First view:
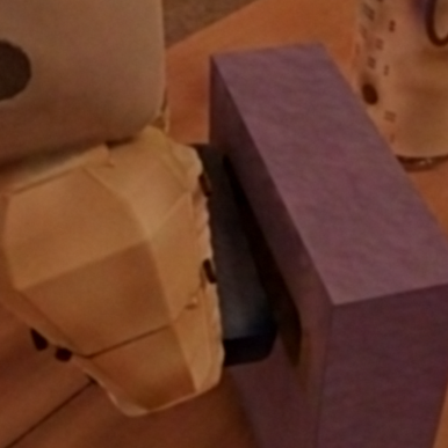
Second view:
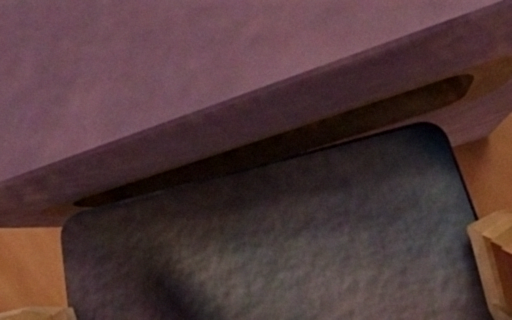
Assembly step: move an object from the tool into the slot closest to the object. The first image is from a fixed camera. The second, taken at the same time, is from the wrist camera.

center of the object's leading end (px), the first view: (244, 244)
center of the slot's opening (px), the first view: (257, 253)
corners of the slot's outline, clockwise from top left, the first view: (223, 146), (303, 322), (297, 377), (221, 198)
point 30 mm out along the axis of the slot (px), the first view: (164, 269)
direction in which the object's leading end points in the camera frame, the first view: [0.93, -0.10, 0.34]
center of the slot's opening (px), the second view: (262, 153)
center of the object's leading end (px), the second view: (247, 173)
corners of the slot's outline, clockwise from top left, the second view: (60, 205), (479, 67), (462, 101), (122, 208)
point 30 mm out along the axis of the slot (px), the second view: (299, 295)
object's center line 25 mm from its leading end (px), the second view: (275, 292)
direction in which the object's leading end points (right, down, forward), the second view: [-0.23, -0.93, 0.28]
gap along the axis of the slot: 3.3 mm
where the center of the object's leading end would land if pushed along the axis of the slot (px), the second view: (243, 158)
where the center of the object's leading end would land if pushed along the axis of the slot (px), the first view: (254, 243)

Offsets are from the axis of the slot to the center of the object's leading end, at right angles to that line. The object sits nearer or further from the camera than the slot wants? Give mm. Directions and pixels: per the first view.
Further, 2.1 mm.

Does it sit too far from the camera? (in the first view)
Yes.

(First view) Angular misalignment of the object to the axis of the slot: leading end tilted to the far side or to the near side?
far side

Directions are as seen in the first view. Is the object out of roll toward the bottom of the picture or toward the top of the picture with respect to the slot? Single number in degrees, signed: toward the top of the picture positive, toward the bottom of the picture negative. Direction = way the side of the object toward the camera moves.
-10.6

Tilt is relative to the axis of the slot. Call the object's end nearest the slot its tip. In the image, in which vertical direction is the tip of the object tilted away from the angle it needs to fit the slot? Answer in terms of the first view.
Down

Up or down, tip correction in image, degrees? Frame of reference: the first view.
Up 3.1°

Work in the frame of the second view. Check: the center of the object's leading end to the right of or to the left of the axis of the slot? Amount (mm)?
left, 4.1 mm
